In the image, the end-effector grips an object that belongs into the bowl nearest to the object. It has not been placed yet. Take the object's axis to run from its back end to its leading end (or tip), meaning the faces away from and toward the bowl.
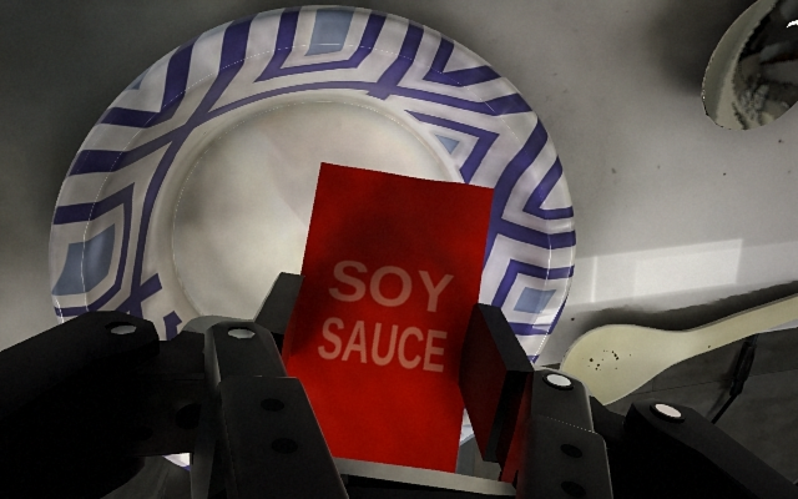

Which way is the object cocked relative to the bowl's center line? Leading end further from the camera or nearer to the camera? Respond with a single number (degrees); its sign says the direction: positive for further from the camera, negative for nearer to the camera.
31.4

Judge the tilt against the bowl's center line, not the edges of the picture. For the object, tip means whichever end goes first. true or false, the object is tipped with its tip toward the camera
false

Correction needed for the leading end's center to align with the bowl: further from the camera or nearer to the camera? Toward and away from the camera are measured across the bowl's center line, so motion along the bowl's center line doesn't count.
Nearer

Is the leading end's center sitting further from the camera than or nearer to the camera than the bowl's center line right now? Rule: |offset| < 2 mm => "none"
Further
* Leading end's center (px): (382, 332)
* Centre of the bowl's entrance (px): (330, 287)
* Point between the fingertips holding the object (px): (383, 323)
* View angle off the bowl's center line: 24.7°
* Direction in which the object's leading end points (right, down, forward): [-0.13, 0.19, 0.97]
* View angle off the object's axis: 7.1°
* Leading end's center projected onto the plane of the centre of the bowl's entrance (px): (368, 292)
